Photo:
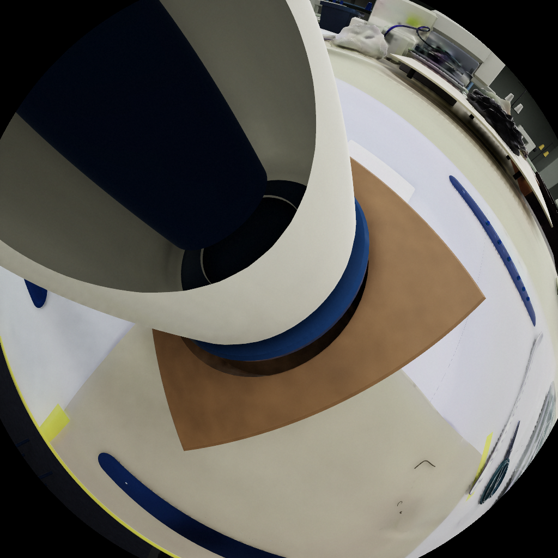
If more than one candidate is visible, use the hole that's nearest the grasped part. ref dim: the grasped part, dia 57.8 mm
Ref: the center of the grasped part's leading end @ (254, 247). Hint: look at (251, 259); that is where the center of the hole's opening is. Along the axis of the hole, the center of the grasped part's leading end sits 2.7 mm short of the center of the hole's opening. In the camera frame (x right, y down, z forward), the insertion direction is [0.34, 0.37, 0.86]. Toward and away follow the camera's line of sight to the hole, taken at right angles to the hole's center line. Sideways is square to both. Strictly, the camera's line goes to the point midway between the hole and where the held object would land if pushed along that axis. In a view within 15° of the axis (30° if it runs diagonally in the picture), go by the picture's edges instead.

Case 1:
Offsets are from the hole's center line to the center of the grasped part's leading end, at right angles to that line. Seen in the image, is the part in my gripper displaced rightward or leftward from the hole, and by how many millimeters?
Rightward, 2.9 mm

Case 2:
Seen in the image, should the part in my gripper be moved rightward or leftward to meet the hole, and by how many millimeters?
Leftward, 2.9 mm

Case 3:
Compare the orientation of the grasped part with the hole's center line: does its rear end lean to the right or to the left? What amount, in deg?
Right, 0.2 degrees

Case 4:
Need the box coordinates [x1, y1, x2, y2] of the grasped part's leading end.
[174, 173, 368, 361]

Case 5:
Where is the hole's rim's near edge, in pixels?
(328, 345)

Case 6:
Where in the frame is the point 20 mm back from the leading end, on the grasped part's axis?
(212, 198)

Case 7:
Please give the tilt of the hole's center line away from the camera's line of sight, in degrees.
39.1 degrees

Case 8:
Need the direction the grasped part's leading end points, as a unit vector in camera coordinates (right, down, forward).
[0.33, 0.38, 0.86]

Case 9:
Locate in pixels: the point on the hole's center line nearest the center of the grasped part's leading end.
(246, 254)

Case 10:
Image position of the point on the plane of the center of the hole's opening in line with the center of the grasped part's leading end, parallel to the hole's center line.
(259, 252)

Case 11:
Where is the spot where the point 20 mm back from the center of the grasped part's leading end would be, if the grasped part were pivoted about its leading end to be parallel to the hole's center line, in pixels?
(212, 198)
